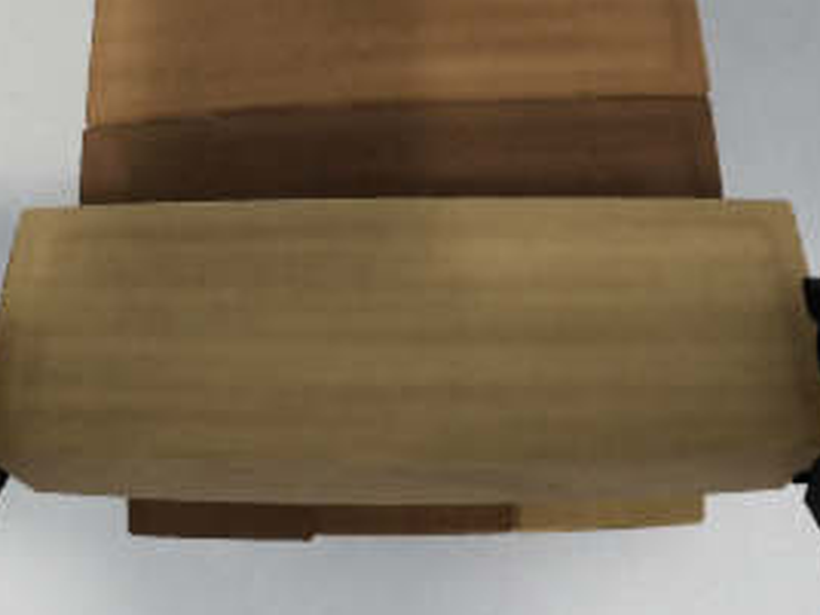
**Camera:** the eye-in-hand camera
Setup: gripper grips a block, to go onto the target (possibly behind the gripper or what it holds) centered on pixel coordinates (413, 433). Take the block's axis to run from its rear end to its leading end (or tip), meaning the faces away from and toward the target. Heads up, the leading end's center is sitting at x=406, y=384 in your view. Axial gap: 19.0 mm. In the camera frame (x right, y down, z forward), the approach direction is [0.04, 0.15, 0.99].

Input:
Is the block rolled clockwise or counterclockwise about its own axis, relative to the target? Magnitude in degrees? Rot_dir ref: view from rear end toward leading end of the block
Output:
1° clockwise

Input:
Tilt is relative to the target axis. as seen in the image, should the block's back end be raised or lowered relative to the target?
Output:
it should be lowered.

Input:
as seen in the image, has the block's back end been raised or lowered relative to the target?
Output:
it's been raised.

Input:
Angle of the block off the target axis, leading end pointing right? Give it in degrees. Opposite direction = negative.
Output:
-1

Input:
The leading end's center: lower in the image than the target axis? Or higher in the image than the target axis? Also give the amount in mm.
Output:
4.5 mm higher

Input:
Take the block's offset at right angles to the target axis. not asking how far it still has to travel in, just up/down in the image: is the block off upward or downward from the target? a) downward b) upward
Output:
b
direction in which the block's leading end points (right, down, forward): [0.03, 0.48, 0.88]
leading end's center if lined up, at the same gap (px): x=408, y=436
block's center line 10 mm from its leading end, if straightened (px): x=402, y=378
